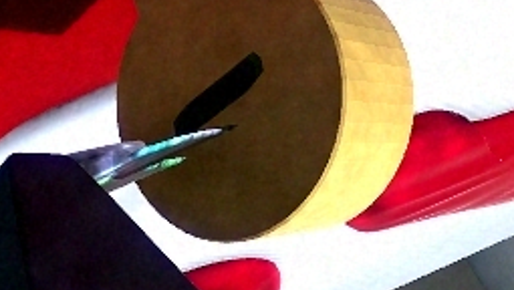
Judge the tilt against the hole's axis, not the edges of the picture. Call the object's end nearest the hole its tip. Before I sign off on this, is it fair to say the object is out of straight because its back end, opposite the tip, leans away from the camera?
No

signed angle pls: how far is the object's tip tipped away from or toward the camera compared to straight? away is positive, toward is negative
+4.8°

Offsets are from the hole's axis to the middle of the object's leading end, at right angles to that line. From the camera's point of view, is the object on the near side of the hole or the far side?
The near side.

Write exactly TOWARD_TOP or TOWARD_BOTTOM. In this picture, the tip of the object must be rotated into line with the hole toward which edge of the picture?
TOWARD_BOTTOM

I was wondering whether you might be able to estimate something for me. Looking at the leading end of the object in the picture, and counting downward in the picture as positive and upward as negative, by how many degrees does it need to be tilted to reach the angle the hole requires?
+11.2°

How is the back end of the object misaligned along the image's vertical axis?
Tilted down

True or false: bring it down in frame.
False

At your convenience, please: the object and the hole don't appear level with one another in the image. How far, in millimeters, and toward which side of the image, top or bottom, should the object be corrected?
Toward the top, 8.1 mm

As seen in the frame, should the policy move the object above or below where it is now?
Above
